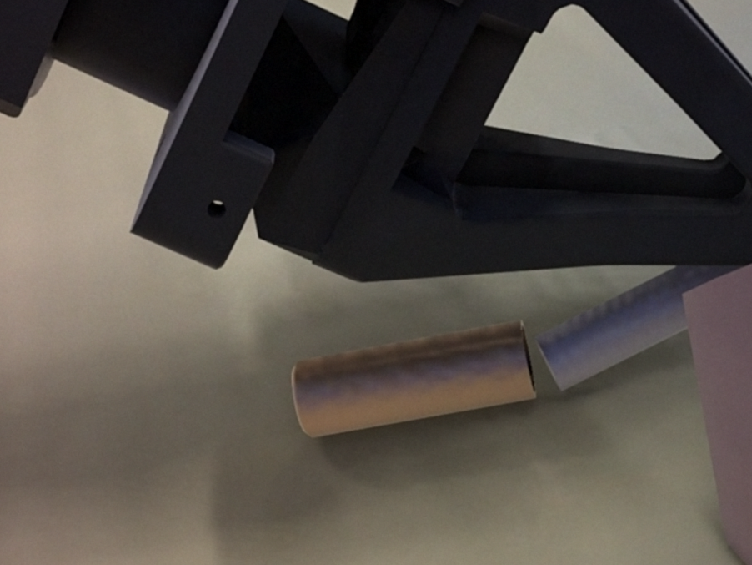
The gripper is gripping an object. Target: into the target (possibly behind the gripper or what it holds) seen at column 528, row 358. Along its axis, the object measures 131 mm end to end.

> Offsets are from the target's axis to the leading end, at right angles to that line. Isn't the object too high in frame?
No
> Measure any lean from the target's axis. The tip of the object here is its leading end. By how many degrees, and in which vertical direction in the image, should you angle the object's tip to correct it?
16° up
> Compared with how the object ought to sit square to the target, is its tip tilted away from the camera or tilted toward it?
Toward it
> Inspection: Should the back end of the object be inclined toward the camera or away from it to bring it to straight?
The back end should be inclined 5° toward the camera.
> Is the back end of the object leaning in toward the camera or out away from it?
away
